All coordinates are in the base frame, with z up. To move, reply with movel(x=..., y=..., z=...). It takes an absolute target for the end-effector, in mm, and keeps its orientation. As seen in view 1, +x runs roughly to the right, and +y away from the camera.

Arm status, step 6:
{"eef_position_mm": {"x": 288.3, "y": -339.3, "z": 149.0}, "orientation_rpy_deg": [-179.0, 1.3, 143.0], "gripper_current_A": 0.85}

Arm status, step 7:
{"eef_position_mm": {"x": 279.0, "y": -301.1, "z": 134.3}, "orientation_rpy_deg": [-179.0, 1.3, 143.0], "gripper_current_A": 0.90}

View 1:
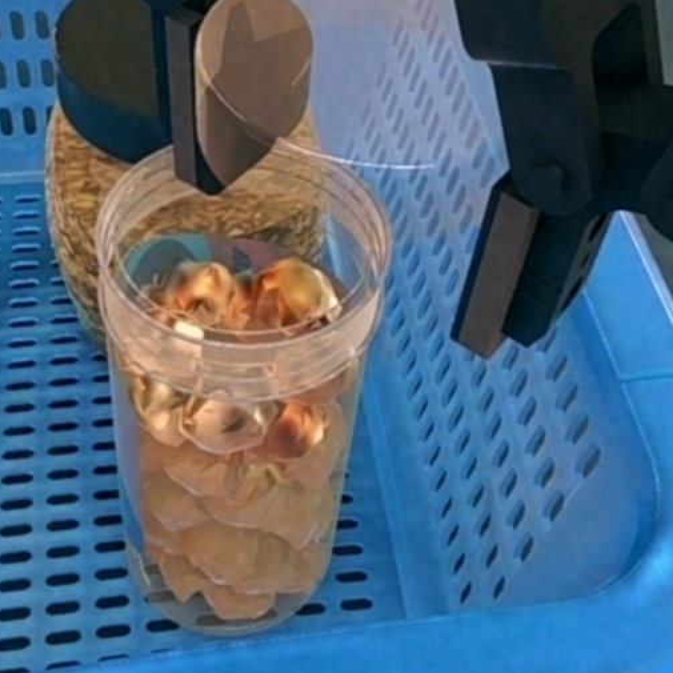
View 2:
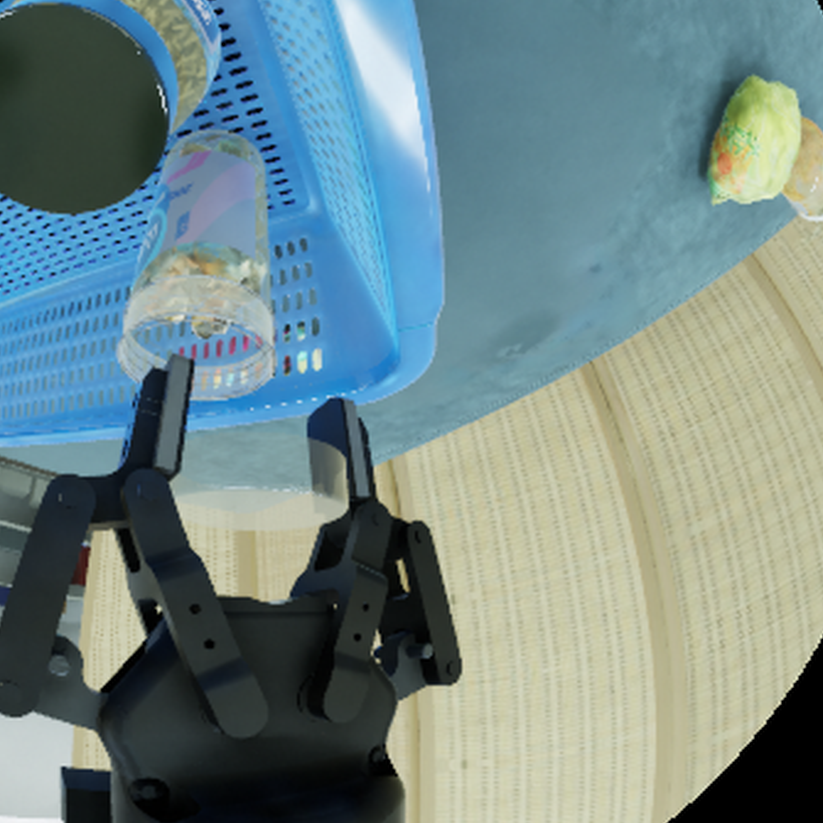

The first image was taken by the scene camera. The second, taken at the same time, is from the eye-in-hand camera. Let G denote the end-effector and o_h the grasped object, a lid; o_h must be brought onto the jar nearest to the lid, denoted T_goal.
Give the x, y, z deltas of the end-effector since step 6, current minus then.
{"x": -9.3, "y": 38.2, "z": -14.7}
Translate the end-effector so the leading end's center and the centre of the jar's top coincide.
movel(x=260.3, y=-293.2, z=99.2)
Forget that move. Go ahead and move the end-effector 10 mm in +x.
movel(x=289.0, y=-301.1, z=134.3)
